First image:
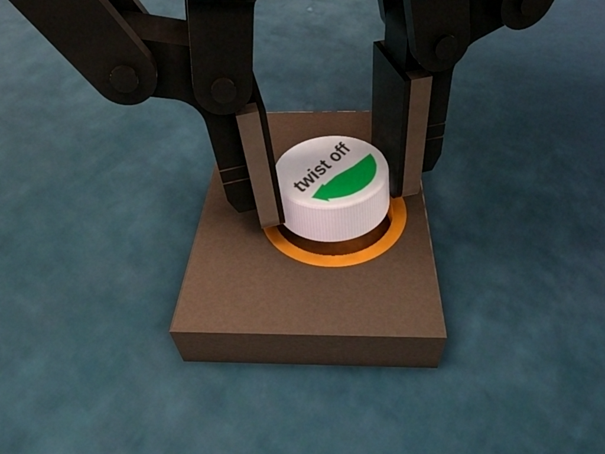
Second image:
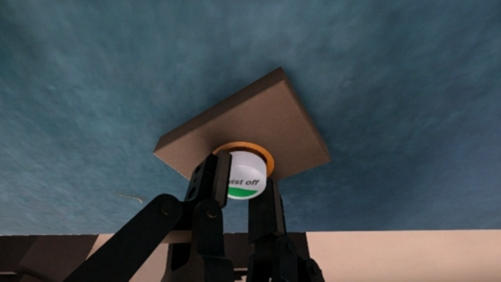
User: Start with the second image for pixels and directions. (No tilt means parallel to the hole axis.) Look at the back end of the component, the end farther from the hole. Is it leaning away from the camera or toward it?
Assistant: Toward it
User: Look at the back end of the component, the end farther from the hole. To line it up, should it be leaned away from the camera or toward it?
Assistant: Away
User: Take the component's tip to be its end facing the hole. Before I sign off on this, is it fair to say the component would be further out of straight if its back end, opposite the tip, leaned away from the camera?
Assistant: No
